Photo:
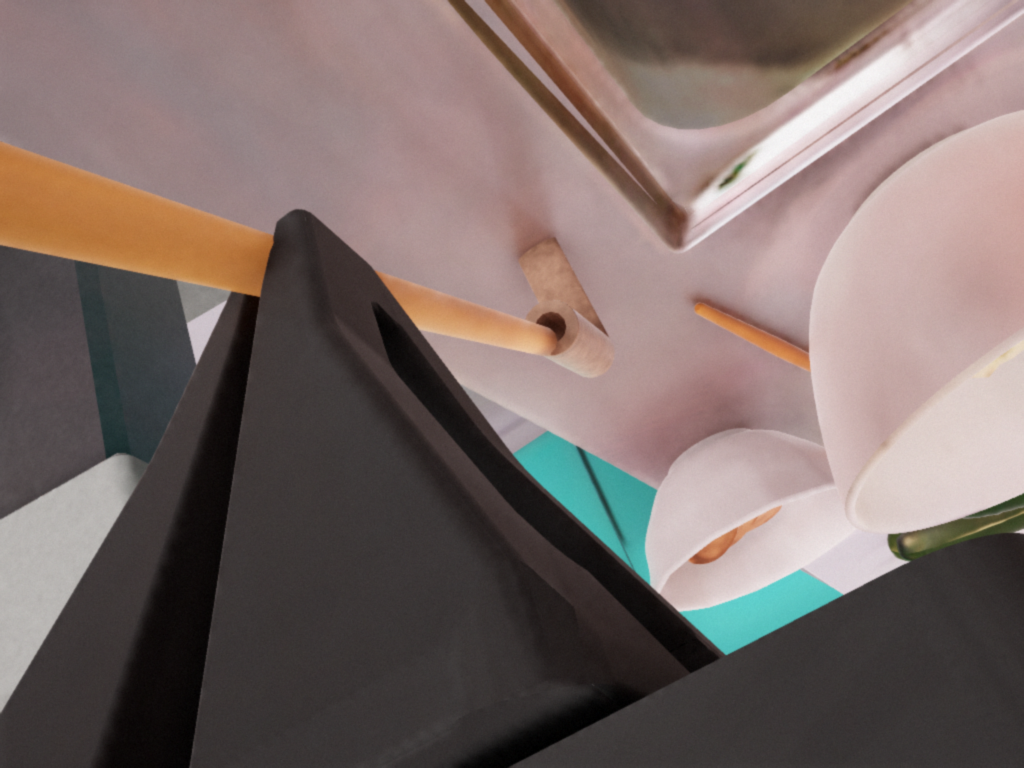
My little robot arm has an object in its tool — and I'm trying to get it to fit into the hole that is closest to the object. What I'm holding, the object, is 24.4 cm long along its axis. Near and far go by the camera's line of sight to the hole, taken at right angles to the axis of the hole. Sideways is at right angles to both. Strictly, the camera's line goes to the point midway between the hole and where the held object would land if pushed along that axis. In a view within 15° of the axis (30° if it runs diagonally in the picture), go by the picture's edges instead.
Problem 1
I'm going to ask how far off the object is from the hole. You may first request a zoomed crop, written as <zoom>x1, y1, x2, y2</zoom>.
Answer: <zoom>500, 290, 600, 390</zoom>
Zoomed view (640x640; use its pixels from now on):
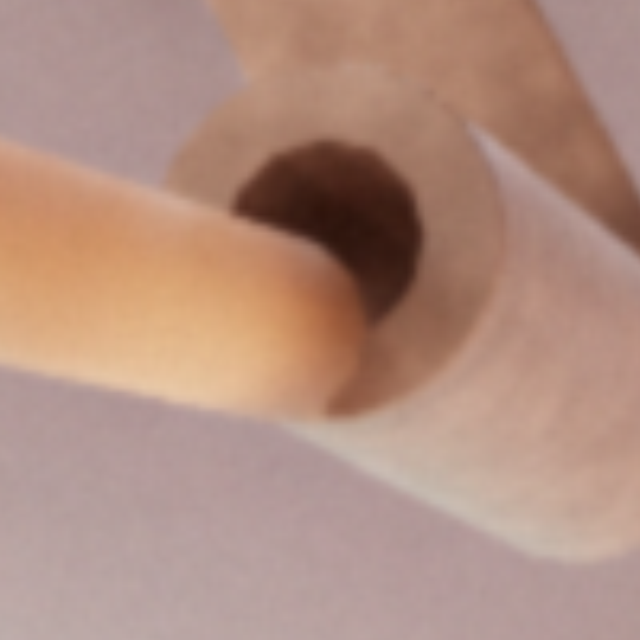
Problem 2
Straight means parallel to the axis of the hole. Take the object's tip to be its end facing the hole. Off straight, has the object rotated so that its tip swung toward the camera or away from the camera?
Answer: Away from the camera
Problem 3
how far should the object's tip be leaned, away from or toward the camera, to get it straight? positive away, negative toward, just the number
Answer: -3.3°
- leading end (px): (280, 329)
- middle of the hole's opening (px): (323, 241)
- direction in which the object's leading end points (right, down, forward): [0.27, 0.02, 0.96]
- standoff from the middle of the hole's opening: 1 mm
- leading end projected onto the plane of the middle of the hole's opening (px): (289, 334)
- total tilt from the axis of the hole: 4.8 degrees
